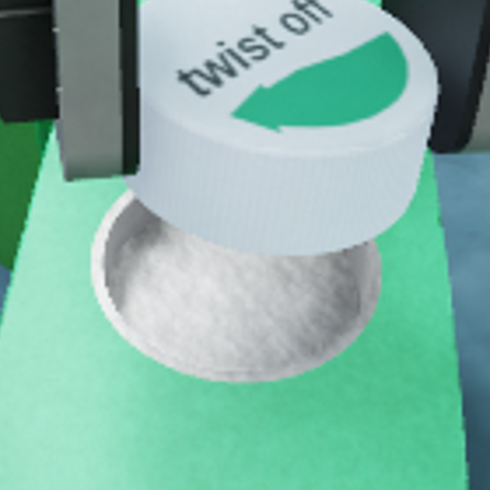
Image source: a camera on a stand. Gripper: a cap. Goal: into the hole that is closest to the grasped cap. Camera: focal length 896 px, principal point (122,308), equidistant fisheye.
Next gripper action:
Swing the cap's rear end 2.8 degrees to the left and 4.1 degrees nearer to the camera, pivoting on its leading end. Shift the cap 2 mm to the left and 3 mm further from the camera. Then slide it straight in.
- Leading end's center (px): (266,145)
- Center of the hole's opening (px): (237,258)
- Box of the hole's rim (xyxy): [103, 164, 370, 371]
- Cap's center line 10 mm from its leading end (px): (278,67)
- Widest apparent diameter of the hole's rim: 268 px
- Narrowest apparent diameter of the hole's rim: 207 px
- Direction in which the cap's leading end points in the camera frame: [-0.02, 0.65, 0.76]
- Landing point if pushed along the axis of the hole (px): (252,277)
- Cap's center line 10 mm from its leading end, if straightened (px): (273,71)
